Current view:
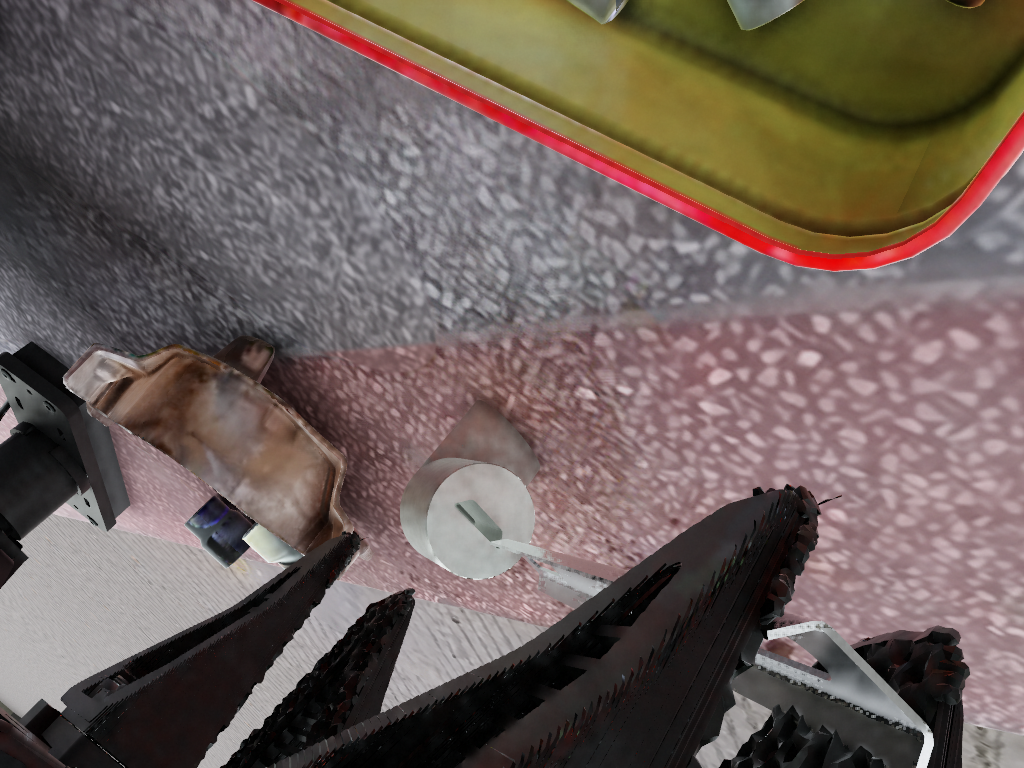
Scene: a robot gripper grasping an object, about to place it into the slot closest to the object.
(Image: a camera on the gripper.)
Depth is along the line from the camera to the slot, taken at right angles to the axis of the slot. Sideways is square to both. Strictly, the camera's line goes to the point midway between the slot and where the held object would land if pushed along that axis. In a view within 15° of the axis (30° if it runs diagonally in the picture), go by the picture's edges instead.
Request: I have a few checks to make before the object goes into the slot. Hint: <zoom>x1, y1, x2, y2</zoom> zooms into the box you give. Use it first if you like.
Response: <zoom>430, 390, 730, 690</zoom>
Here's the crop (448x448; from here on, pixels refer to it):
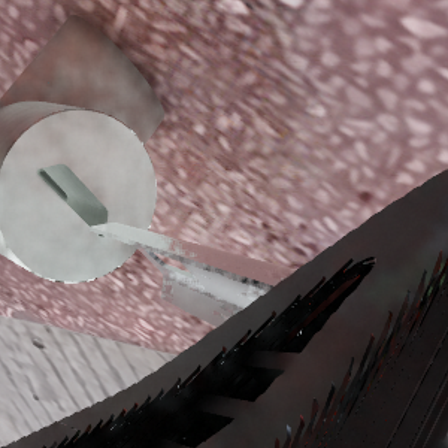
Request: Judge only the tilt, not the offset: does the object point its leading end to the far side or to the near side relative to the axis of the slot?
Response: Far side
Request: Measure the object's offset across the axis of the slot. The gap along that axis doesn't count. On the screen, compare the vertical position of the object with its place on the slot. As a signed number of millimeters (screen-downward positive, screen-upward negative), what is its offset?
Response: +7 mm
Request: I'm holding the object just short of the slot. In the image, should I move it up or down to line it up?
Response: up
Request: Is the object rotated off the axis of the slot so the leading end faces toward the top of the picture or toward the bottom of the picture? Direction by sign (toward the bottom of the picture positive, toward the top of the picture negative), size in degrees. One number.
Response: 1
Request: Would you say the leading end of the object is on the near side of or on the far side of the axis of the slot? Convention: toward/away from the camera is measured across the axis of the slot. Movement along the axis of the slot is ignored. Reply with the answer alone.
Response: Far side
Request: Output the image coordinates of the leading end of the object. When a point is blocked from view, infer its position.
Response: (133, 255)
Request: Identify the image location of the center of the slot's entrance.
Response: (77, 195)
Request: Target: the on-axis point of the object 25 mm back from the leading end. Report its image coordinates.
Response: (157, 264)
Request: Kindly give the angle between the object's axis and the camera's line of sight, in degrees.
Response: 11
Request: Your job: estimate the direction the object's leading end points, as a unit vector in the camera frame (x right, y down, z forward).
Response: [-0.17, 0.14, 0.97]
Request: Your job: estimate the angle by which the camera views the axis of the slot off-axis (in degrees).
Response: 21
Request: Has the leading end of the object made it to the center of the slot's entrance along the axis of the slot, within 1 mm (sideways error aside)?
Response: No
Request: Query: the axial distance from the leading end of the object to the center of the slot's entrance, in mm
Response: 26
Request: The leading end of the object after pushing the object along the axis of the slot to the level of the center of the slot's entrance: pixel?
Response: (90, 236)
